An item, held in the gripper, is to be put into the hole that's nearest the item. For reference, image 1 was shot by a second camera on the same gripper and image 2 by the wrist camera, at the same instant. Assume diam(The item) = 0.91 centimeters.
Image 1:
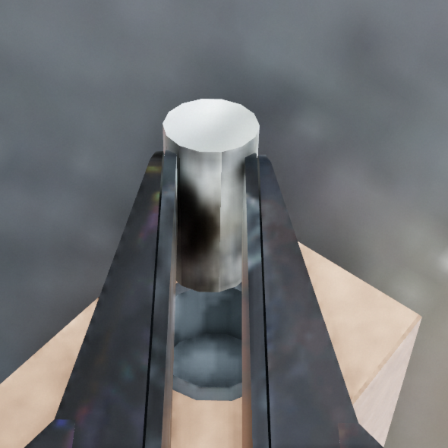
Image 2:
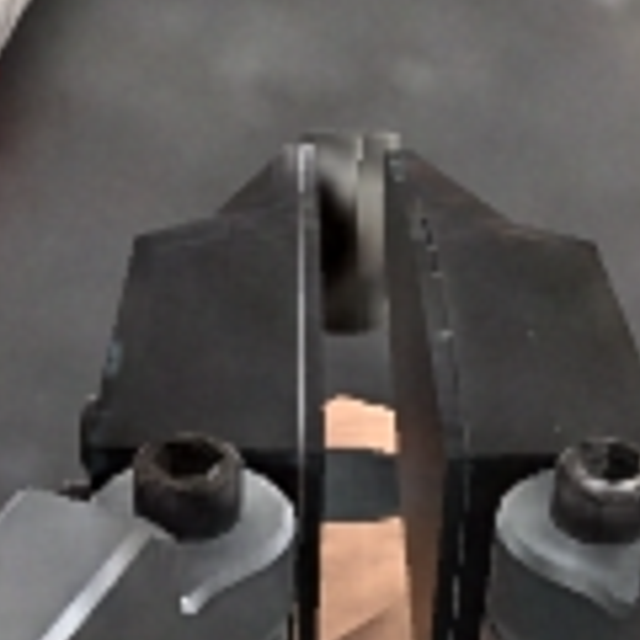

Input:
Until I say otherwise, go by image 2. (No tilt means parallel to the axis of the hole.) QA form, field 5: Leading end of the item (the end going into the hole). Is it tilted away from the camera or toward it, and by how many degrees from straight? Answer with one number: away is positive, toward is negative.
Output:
-9°
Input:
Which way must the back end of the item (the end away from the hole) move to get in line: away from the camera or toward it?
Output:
Toward it
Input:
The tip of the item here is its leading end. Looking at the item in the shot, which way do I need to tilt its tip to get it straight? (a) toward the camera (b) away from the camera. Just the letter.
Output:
b
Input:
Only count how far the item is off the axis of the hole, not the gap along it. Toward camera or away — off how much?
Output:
3 mm toward the camera.
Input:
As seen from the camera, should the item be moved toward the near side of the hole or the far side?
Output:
far
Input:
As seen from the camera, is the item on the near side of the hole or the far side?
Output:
near
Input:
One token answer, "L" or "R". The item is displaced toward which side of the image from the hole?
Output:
L
